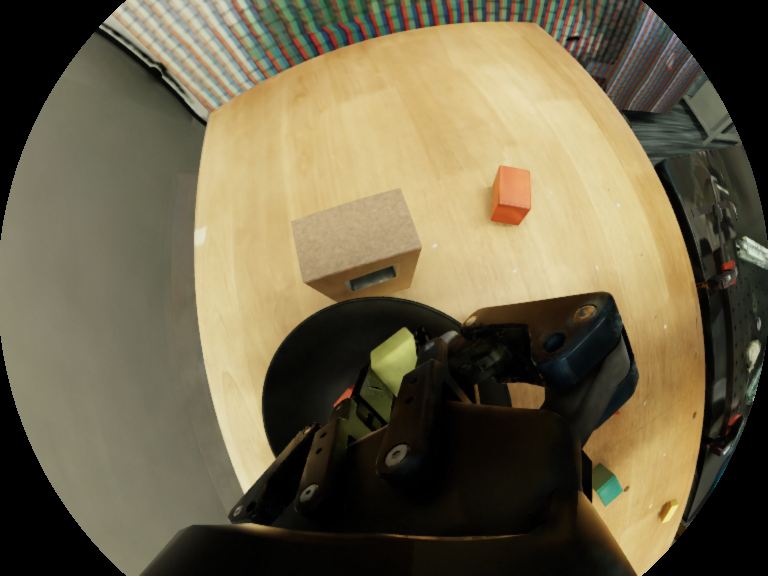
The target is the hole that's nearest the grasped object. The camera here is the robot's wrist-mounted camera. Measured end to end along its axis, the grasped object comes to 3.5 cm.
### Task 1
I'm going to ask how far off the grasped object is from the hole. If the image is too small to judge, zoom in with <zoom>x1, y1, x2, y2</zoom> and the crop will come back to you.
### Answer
<zoom>320, 210, 490, 380</zoom>
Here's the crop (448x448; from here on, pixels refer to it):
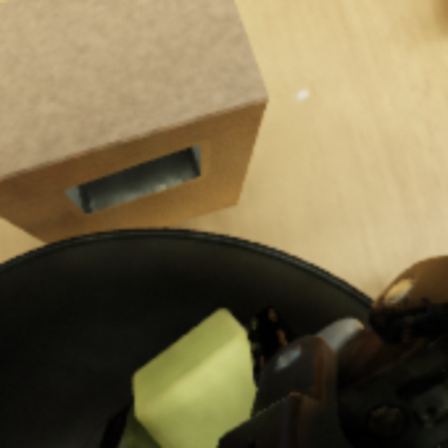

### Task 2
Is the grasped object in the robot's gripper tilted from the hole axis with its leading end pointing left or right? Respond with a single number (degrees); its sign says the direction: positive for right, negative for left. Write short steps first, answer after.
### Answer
Leading end at [180, 356]
20 mm back along its center line: [238, 421]
If it were straight, that would be at [206, 444]
The difference has a component of 37.0 px right
At about 4.6 px/mm, that's 37.0 / 4.6 = 8.0 mm
Its back end leans asin(8.0 / 20) = 24° that way, so its leading end points left
Final answer: -24

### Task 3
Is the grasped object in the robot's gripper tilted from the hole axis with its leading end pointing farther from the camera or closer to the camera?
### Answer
closer

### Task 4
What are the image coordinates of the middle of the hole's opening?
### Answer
[137, 183]

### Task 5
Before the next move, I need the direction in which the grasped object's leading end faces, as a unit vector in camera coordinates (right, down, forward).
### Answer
[-0.64, -0.77, -0.08]

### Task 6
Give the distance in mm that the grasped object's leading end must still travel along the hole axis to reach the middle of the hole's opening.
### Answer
39.0 mm

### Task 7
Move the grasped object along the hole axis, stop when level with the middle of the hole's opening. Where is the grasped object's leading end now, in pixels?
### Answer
[130, 185]

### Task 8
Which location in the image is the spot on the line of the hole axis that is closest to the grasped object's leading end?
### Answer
[187, 354]
